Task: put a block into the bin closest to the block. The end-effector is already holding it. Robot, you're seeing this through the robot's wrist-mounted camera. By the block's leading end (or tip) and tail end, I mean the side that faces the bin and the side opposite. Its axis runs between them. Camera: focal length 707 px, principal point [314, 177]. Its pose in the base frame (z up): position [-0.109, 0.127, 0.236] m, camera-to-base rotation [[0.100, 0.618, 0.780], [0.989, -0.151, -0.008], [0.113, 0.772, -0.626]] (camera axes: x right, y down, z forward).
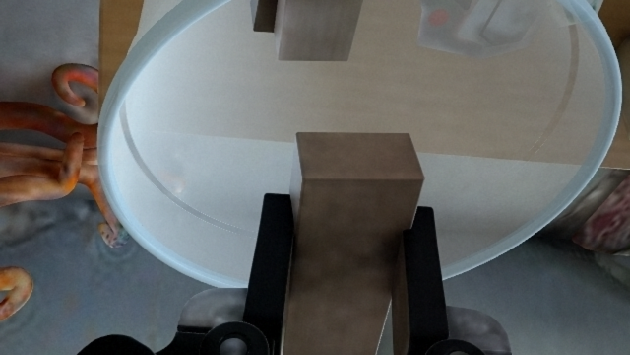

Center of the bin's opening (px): [363, 171]
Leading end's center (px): [332, 251]
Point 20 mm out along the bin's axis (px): [378, 245]
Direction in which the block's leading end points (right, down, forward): [-0.12, -0.67, 0.73]
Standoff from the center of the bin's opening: 6.3 mm
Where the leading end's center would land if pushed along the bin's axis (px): [328, 230]
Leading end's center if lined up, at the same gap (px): [367, 193]
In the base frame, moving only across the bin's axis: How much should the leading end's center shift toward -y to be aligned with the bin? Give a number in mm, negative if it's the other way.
-9.7
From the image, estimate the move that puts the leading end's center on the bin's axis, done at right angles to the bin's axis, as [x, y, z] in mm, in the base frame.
[-21.2, 9.7, 0.0]
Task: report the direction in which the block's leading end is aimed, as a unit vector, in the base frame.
[0.15, -0.02, -0.99]
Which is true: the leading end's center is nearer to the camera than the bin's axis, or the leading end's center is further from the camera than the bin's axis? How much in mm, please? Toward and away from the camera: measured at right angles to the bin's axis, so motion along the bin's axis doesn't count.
20.8 mm further
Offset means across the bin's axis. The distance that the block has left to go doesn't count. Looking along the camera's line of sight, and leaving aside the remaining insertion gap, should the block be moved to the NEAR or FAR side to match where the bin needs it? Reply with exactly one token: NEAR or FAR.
NEAR
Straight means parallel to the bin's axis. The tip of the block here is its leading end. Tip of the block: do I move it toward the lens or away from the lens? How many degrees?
Toward the lens, 8.3°
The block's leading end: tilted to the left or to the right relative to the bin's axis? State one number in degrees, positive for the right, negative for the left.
-1.4
